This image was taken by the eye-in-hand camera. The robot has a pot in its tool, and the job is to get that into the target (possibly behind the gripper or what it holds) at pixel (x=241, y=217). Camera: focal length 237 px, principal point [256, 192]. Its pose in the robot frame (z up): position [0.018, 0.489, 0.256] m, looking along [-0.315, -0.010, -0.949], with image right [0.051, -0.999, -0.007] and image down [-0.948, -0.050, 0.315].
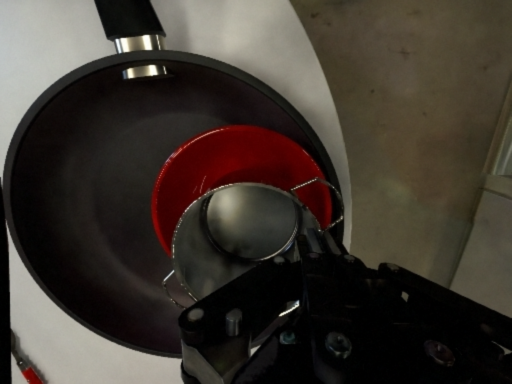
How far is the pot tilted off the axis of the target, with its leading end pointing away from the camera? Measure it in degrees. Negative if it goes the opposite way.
3.7
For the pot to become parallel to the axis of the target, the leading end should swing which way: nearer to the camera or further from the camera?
Nearer
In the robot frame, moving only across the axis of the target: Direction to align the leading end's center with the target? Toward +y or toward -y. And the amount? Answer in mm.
+y, 9 mm
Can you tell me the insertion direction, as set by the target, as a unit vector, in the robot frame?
[0.00, 0.00, -1.00]
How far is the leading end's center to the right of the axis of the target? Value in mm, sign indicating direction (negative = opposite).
9
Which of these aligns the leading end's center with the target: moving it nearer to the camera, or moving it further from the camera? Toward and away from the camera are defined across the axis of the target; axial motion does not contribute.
Further
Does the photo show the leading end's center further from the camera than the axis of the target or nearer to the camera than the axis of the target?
Nearer
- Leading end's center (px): [251, 218]
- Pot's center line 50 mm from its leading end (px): [249, 244]
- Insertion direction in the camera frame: [0.01, -0.31, 0.95]
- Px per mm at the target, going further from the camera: 1.0
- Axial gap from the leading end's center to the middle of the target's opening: 4 mm
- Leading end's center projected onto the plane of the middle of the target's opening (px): [251, 216]
